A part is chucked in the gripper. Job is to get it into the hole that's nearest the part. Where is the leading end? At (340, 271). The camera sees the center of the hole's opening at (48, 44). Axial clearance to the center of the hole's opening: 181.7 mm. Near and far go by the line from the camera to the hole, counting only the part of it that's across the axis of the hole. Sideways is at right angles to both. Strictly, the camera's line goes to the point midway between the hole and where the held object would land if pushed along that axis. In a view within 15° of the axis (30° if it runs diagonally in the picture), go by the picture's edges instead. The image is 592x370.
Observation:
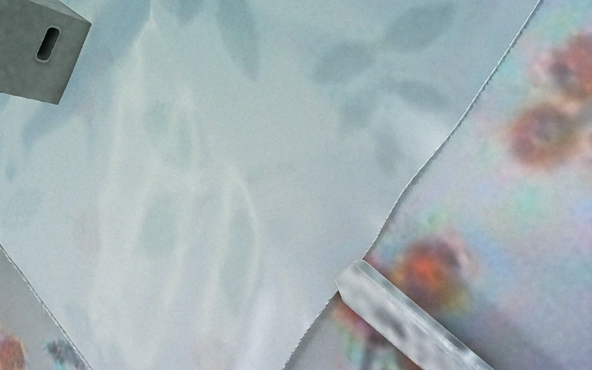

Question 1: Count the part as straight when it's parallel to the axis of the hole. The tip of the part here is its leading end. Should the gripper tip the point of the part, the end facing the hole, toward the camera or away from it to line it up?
Away from it

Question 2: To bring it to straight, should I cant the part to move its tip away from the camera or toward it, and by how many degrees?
Tip away from the camera, 5°

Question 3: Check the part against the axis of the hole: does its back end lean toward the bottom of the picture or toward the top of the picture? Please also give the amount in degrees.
1° down

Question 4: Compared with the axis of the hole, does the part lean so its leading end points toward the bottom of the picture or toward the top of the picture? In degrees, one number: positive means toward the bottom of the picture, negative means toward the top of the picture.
-1

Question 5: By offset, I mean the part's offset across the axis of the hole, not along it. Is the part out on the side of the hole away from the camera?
Yes

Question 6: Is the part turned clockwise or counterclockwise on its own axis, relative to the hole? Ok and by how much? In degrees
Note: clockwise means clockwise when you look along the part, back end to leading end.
16° counterclockwise

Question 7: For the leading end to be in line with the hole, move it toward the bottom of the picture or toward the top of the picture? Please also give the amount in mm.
1.9 mm down

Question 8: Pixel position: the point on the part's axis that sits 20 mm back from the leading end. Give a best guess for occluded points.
(388, 311)

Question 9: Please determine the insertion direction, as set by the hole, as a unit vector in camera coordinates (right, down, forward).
[-0.71, -0.52, 0.47]

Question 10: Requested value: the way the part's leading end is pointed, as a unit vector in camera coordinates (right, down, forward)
[-0.72, -0.57, 0.39]

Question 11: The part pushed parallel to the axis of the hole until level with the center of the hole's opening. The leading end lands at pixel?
(53, 43)

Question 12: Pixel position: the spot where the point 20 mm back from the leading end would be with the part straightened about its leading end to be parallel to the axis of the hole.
(388, 309)
